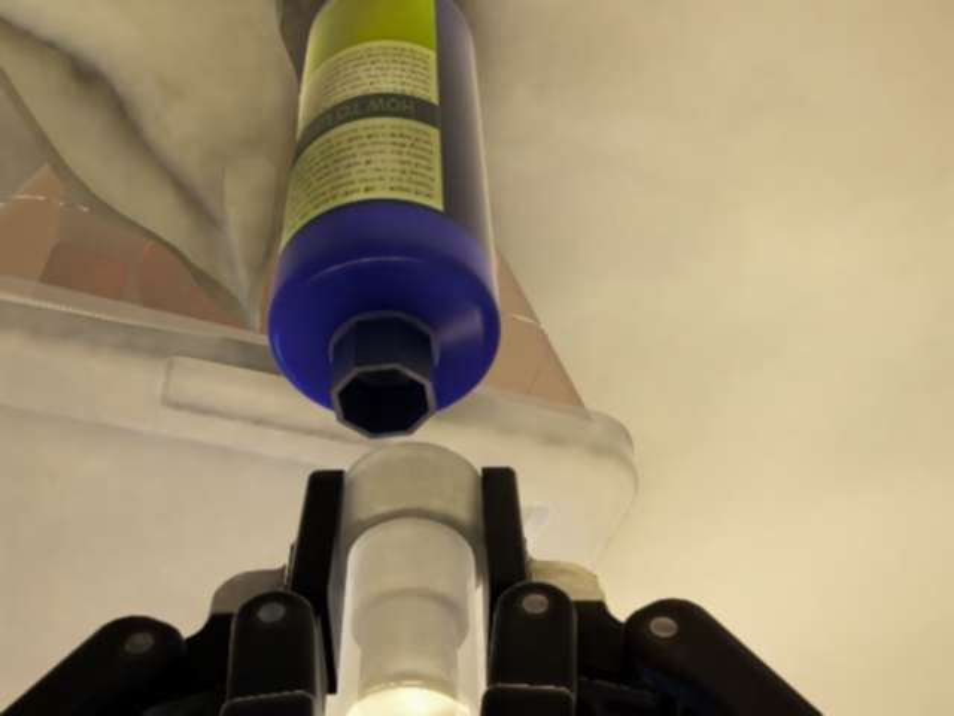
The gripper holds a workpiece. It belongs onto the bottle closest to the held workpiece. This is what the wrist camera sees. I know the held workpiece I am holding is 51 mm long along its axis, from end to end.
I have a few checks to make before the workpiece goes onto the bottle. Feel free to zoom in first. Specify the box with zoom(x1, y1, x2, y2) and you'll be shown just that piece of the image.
zoom(130, 200, 630, 700)
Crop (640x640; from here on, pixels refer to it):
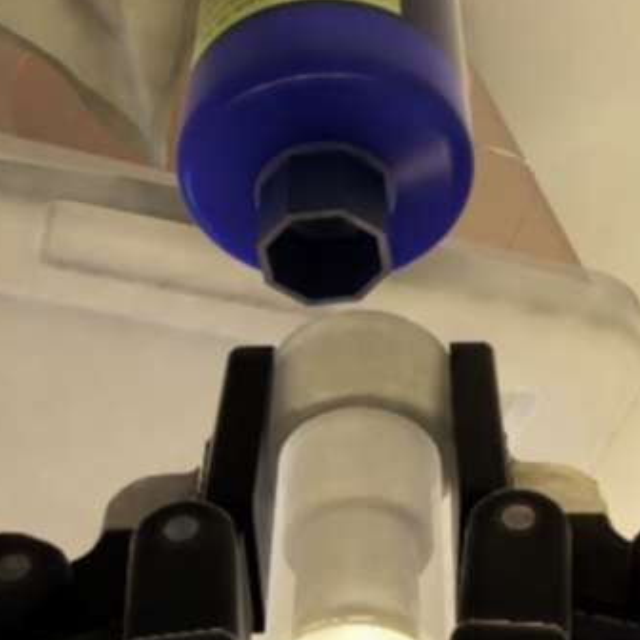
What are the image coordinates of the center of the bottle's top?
[324, 259]
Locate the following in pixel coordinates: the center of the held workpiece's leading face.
[362, 382]
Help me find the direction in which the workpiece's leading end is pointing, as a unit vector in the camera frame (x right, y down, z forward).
[-0.03, -0.57, 0.82]
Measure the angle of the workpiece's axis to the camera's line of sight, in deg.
42°
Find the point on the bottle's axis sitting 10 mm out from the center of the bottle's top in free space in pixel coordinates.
[324, 304]
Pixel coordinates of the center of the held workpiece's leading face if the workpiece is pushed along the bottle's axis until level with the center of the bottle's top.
[360, 265]
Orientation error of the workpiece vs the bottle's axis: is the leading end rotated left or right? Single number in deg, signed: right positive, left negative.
1
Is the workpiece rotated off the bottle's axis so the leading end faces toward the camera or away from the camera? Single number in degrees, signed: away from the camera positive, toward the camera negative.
7
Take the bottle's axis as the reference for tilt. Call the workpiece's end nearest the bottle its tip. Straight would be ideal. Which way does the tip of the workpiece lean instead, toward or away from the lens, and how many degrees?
Away from the lens, 7°
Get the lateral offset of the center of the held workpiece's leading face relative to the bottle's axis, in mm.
6 mm
